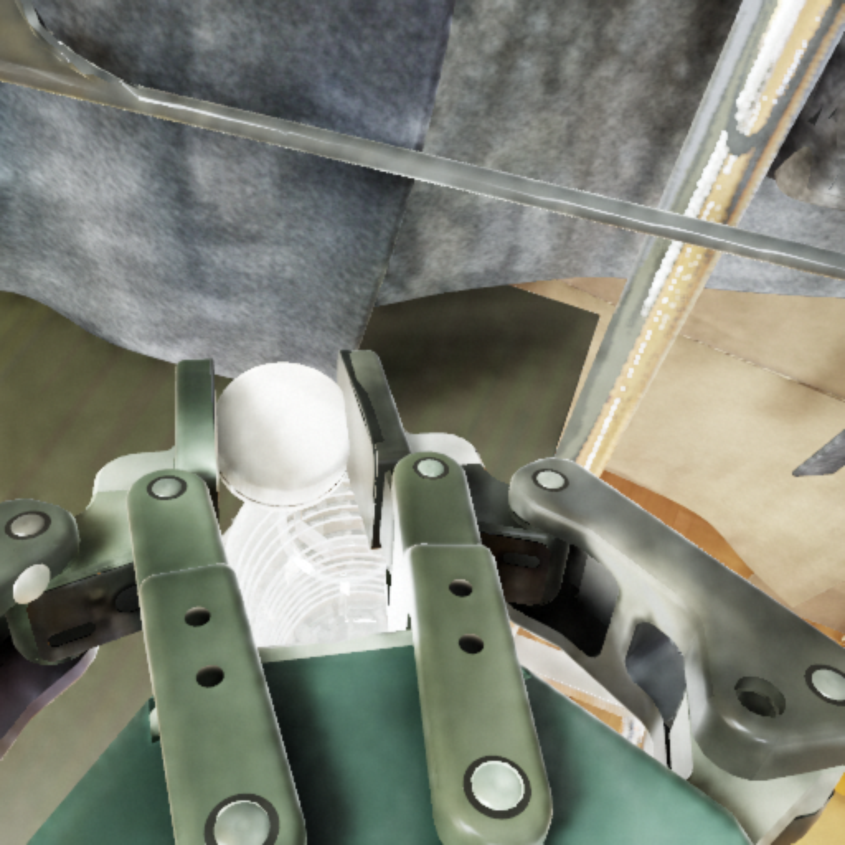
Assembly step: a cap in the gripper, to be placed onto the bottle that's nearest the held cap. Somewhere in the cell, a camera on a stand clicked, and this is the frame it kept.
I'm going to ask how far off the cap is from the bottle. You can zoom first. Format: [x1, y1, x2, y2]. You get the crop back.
[80, 240, 470, 630]
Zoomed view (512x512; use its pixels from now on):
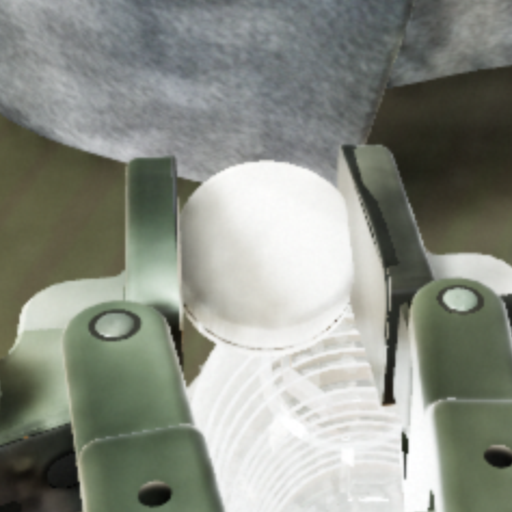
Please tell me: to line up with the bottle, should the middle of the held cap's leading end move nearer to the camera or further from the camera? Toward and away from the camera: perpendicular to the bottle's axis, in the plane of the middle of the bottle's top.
nearer
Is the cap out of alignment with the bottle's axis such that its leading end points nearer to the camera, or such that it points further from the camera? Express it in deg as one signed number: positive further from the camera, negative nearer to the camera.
4
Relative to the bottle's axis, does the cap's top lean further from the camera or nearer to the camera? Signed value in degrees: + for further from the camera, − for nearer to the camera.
-4
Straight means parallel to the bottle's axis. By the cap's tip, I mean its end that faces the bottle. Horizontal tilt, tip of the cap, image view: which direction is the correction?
Right
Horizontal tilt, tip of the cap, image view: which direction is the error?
Left
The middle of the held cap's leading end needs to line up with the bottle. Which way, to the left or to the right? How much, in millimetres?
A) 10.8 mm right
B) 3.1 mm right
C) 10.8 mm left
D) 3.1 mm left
A
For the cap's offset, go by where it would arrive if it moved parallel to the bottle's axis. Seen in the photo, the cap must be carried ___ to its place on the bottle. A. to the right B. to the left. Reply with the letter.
A
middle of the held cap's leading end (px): [266, 271]
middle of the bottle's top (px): [346, 336]
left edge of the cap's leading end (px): [174, 281]
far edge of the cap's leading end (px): [255, 192]
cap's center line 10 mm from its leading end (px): [268, 245]
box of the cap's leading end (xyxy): [173, 191, 356, 357]
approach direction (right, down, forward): [-0.05, 0.48, 0.88]
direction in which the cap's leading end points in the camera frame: [-0.18, 0.43, 0.89]
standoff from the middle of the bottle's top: 5.1 mm
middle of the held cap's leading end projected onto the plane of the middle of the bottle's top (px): [269, 285]
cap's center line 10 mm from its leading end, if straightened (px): [259, 241]
